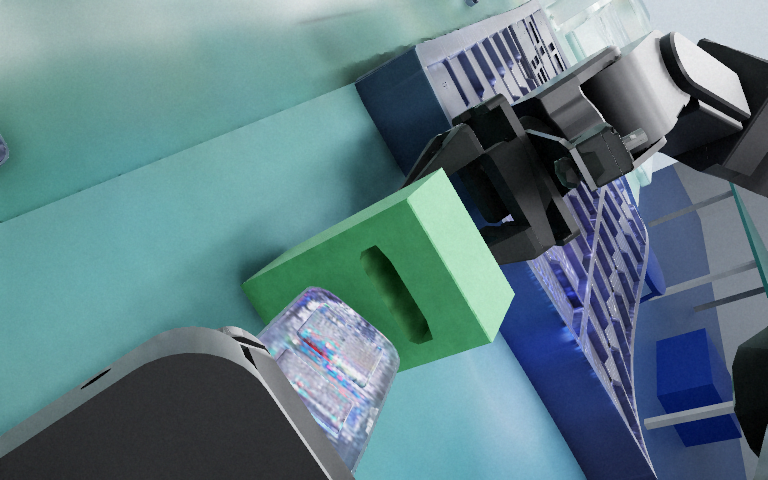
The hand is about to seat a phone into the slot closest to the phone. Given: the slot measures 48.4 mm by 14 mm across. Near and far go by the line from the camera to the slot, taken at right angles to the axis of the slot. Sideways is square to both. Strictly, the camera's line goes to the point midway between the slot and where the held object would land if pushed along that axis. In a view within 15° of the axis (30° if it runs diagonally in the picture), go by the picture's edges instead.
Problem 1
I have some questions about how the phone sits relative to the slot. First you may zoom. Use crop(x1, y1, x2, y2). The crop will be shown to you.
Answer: crop(200, 200, 450, 450)
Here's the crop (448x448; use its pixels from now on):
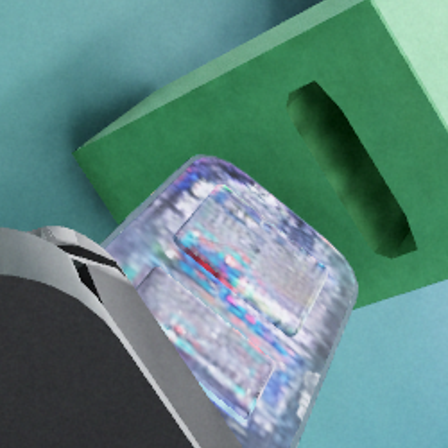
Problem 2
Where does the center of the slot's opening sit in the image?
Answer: (351, 172)
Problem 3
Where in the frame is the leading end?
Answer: (277, 218)
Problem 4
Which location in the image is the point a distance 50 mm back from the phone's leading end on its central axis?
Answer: (197, 337)
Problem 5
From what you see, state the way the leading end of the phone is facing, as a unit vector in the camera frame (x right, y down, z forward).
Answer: [0.24, -0.30, 0.92]
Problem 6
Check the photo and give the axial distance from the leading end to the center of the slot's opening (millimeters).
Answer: 24.5 mm
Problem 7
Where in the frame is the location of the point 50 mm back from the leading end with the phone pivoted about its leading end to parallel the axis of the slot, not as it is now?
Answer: (157, 354)
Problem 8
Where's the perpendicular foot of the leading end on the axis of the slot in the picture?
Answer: (309, 224)
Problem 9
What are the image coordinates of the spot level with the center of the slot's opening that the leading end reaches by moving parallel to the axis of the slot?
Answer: (321, 168)
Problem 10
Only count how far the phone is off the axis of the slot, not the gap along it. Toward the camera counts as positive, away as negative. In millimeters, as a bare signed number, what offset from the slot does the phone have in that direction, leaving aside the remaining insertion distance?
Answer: -4.9
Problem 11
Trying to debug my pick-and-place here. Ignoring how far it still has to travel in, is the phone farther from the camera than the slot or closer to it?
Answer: Farther
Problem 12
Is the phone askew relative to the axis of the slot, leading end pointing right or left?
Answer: left
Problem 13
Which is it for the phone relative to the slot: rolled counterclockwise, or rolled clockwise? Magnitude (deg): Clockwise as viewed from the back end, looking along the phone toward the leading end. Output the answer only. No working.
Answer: counterclockwise, 21.1°
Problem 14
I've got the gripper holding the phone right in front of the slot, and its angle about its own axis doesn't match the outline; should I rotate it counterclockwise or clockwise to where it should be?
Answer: Rotate it 21.1° clockwise.
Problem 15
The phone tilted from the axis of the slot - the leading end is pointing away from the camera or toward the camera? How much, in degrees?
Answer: away, 10.9°
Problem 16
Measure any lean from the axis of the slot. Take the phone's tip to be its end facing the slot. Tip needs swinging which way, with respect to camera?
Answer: Toward the camera.
